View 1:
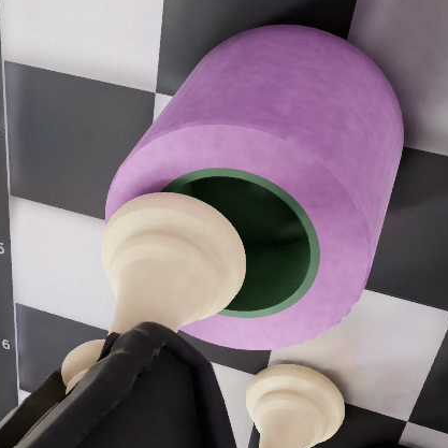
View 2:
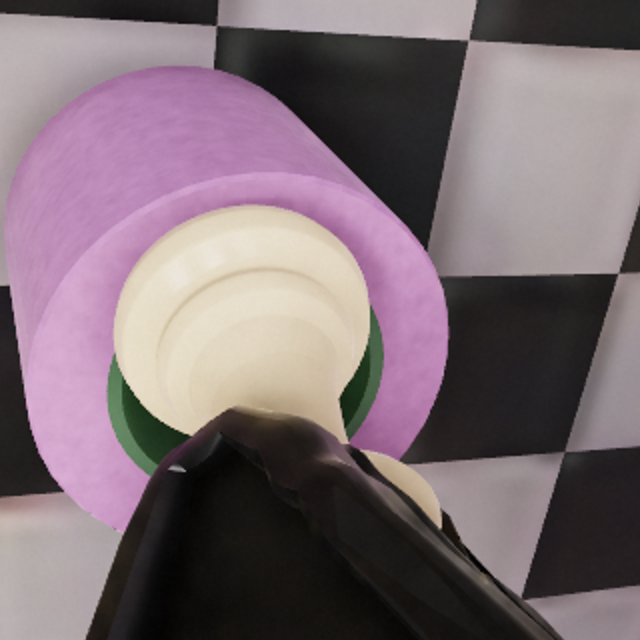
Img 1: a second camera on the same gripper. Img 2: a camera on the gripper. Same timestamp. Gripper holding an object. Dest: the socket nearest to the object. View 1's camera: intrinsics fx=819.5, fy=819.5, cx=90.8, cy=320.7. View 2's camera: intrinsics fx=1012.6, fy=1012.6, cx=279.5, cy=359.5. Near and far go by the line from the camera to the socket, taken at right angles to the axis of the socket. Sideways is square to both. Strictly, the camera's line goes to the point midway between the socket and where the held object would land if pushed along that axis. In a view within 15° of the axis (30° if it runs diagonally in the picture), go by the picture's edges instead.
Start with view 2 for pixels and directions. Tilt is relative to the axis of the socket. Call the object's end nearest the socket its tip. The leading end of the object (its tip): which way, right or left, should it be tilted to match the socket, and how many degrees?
Left, 4°
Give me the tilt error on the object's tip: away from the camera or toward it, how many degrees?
Toward the camera, 2°
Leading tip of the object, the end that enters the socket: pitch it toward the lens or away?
Away
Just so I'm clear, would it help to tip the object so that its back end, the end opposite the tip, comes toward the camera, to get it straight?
Yes
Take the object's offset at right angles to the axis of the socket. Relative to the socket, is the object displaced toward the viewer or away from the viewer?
Toward the viewer
